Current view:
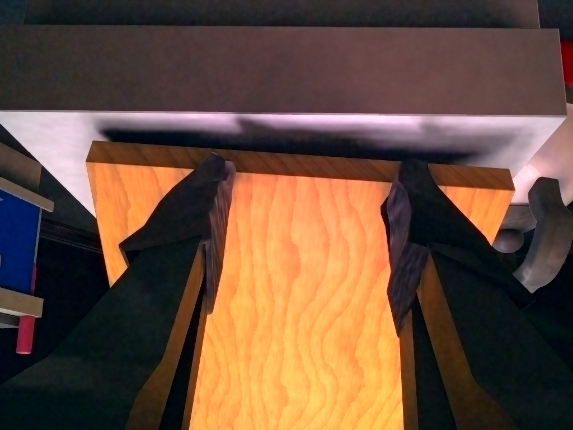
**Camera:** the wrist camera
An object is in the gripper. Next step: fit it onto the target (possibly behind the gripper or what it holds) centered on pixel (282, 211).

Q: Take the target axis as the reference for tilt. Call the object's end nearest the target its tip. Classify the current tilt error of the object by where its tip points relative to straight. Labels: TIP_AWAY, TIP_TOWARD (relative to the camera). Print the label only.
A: TIP_AWAY

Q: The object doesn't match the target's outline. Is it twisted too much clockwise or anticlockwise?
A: clockwise

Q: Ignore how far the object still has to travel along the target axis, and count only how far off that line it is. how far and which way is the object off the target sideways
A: 1.1 mm right
